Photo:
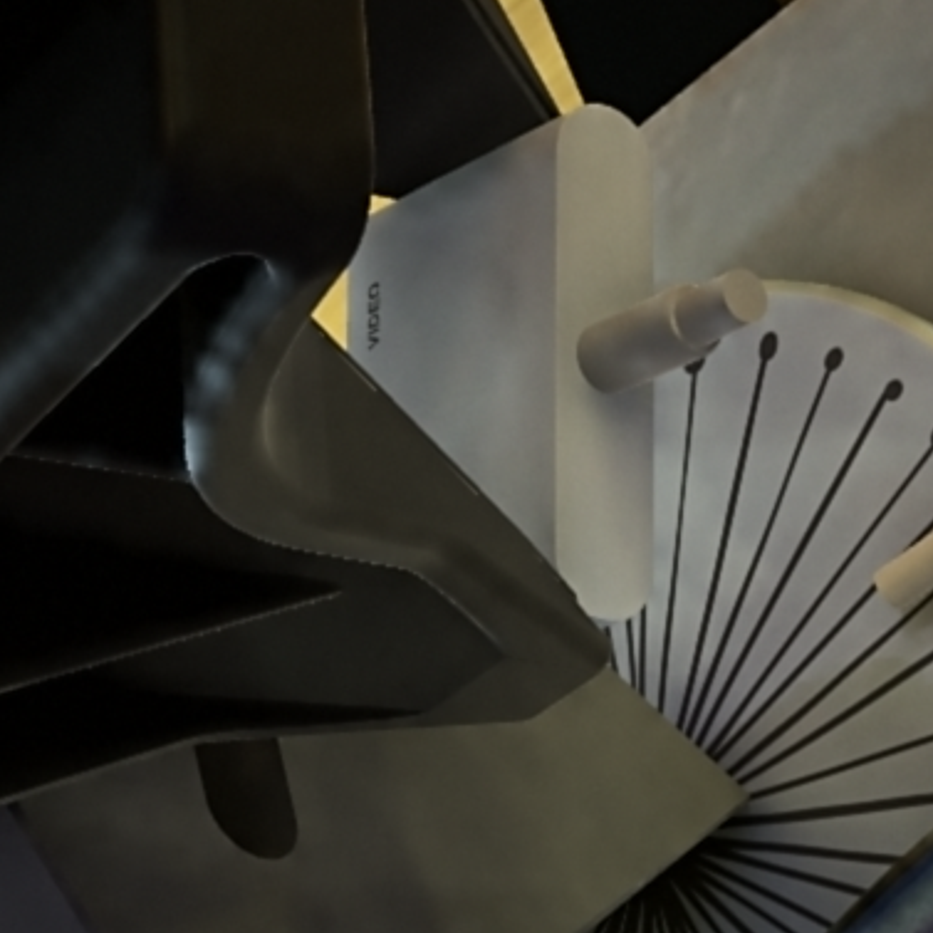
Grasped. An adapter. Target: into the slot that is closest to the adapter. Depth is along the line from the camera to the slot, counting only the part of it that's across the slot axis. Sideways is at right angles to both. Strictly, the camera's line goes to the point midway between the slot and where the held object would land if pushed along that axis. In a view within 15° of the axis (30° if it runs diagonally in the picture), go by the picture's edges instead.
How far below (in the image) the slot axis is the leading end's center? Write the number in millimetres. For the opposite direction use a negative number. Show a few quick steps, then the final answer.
Leading end at (390, 450), slot at (214, 644)
Gap along the axis ≈ 23.6 mm
Pushed straight in, it lands at (190, 607)
Its miss has a component of 43.1 px toward the top of the picture
Scale that way ≈ 12.74 px/mm
Offset = 43.1 / 12.74 = 3.4 mm
Answer: -3.4

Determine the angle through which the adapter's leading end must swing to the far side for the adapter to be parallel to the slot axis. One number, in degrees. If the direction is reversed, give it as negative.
-20

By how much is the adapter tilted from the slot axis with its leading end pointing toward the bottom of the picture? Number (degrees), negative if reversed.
-10

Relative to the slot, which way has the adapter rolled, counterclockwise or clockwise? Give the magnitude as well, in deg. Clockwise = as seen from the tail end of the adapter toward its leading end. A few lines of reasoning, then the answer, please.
Across its leading end, its midline runs from (387, 695) to (394, 213)
Matched to the slot, that would run from (388, 695) to (393, 212)
So it's rolled about 0°
Answer: 0°

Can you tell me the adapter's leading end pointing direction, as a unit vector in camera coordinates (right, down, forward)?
[-0.53, 0.19, 0.83]

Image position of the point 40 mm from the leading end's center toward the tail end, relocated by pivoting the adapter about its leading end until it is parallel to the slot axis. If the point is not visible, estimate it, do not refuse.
(776, 146)

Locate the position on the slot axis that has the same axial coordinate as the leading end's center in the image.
(415, 488)
